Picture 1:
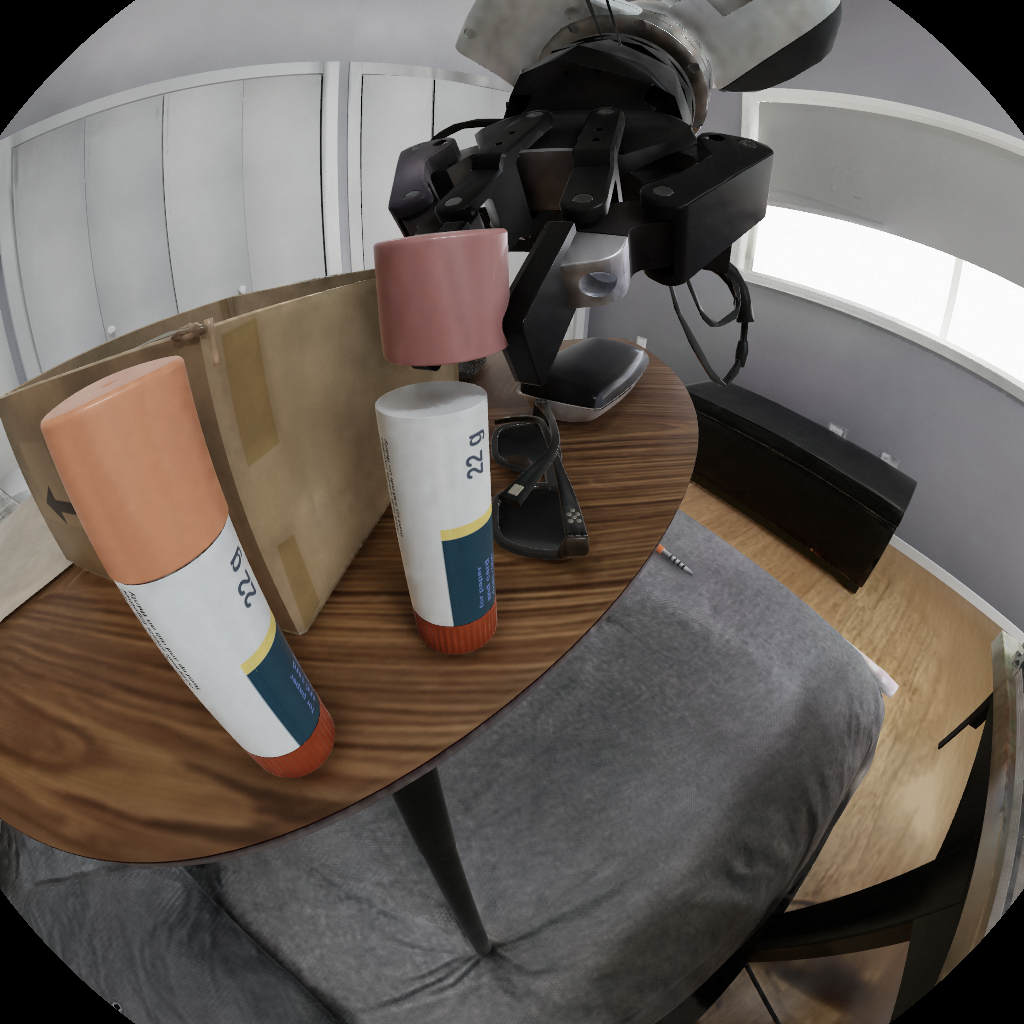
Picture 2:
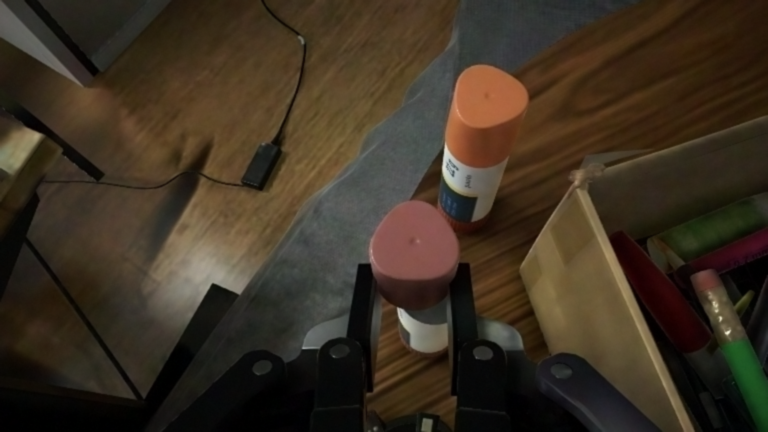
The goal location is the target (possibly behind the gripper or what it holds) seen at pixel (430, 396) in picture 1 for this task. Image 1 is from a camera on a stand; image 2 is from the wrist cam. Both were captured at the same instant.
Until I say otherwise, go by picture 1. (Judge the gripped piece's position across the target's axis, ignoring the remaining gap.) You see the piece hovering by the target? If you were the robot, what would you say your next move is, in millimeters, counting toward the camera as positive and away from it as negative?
-6 mm
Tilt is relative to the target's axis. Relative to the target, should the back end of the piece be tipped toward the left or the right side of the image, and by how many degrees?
Toward the right side, 3 degrees
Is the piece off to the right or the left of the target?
It's off to the right.
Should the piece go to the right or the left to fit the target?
It should go to the left.
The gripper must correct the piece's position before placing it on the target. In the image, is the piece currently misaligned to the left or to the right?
To the right
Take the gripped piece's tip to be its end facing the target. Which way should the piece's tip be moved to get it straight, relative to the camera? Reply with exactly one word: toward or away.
toward
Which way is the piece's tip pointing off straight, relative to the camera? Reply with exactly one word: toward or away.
away
